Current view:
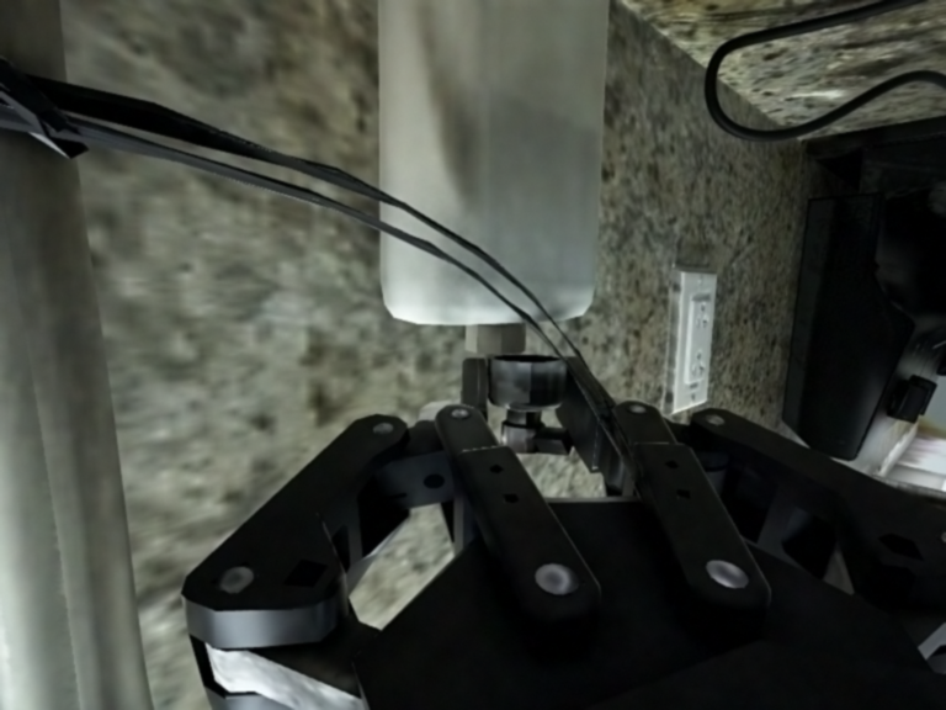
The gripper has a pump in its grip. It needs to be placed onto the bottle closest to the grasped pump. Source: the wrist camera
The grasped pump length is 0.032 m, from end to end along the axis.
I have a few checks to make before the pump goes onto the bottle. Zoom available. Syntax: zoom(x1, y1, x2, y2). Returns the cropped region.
zoom(440, 300, 640, 500)
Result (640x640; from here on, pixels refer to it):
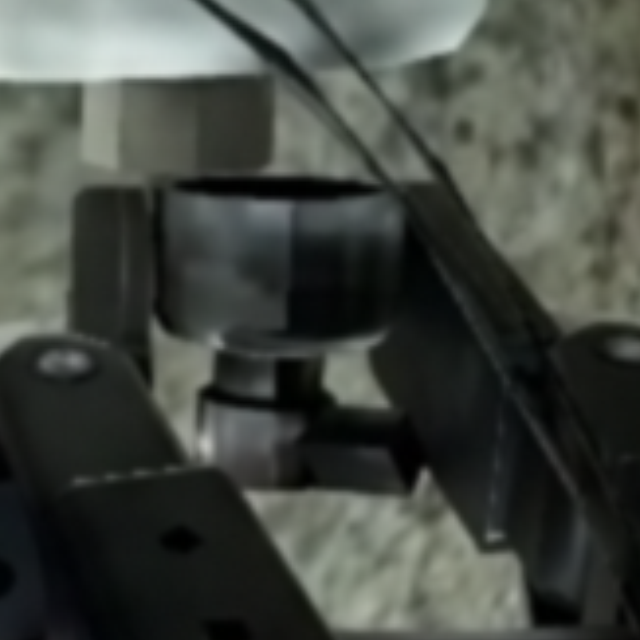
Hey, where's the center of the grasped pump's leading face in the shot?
[278, 181]
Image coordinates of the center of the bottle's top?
[178, 161]
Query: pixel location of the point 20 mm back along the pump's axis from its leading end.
[267, 374]
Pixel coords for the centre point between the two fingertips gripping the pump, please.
[257, 261]
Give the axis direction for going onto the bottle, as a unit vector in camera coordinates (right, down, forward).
[0.02, -0.99, -0.13]
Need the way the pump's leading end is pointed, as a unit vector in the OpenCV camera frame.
[0.04, -0.99, -0.13]
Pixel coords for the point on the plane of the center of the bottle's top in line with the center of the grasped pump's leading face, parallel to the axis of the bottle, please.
[278, 168]
